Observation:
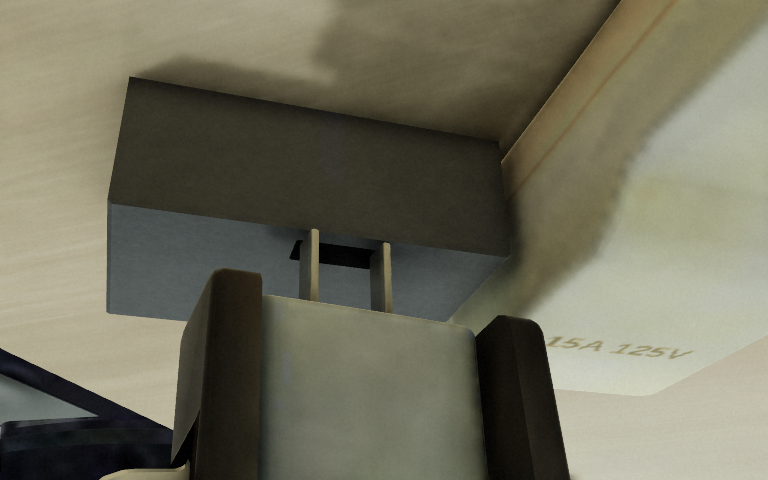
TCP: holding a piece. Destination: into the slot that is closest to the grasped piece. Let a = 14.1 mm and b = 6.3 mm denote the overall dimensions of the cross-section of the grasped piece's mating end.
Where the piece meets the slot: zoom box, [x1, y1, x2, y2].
[170, 110, 540, 480]
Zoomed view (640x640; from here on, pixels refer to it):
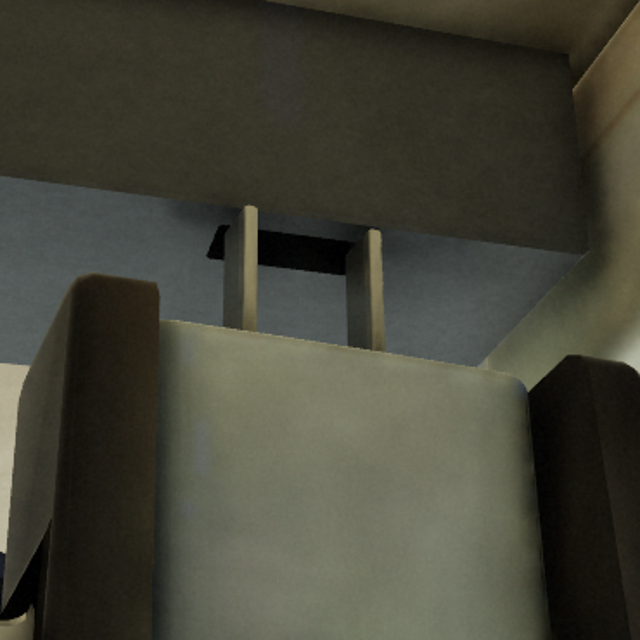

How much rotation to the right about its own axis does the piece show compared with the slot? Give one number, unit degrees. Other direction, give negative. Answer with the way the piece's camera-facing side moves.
8

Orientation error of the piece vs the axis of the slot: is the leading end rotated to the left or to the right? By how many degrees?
left, 1 degree

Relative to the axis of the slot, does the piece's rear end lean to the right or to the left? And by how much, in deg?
right, 1 degree

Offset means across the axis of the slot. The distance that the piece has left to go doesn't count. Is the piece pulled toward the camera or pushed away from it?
pulled

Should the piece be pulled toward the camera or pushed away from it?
pushed

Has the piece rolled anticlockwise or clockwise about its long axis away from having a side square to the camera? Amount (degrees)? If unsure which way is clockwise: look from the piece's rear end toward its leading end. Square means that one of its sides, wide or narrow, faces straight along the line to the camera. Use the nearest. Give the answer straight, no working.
clockwise, 23 degrees

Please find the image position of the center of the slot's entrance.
[286, 251]

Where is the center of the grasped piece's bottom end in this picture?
[303, 230]

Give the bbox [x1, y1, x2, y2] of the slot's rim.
[204, 224, 369, 276]

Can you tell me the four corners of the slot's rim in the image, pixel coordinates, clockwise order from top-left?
[219, 224], [369, 244], [348, 276], [204, 258]

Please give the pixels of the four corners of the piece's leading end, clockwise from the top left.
[245, 201], [383, 229], [356, 256], [222, 231]

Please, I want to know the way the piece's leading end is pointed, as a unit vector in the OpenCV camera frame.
[-0.03, -0.88, 0.48]

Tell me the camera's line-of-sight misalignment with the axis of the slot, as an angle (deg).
62 degrees

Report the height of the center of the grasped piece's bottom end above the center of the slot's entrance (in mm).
1.0 mm

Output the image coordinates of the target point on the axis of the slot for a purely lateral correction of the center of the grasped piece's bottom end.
[286, 259]

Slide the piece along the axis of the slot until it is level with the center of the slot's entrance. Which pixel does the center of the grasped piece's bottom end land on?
[303, 221]
